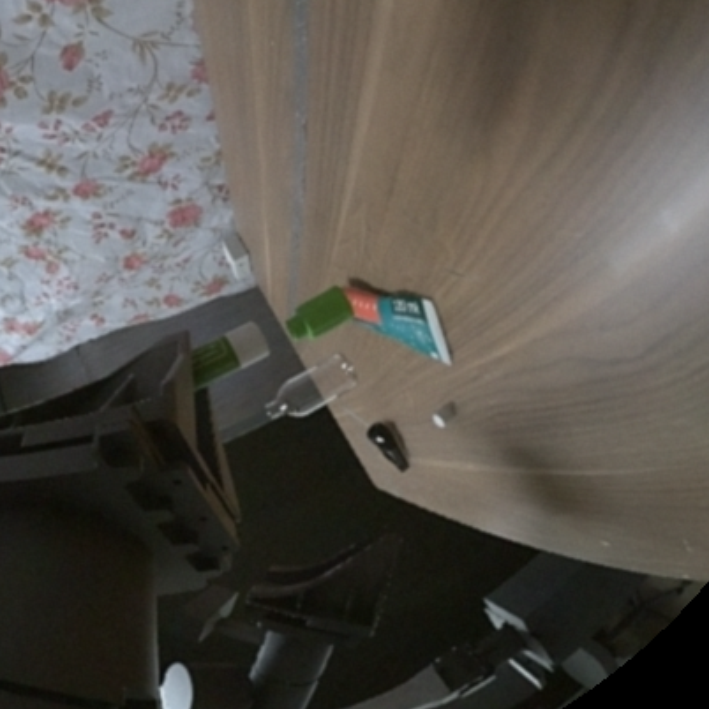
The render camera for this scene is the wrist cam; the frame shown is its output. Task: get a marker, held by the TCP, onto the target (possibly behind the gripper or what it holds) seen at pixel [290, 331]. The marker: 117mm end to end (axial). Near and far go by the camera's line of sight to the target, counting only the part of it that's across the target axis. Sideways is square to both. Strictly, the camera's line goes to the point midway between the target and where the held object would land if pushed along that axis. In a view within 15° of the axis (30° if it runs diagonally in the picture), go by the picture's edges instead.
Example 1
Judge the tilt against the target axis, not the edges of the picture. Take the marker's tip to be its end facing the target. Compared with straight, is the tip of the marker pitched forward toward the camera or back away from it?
The tip is pitched back away from the camera.
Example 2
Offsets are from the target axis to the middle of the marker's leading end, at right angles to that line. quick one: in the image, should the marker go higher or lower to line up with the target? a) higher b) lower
b
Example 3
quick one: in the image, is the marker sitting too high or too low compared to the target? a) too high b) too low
a
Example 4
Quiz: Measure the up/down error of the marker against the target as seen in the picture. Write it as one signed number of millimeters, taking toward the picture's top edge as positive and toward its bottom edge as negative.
+3.7 mm
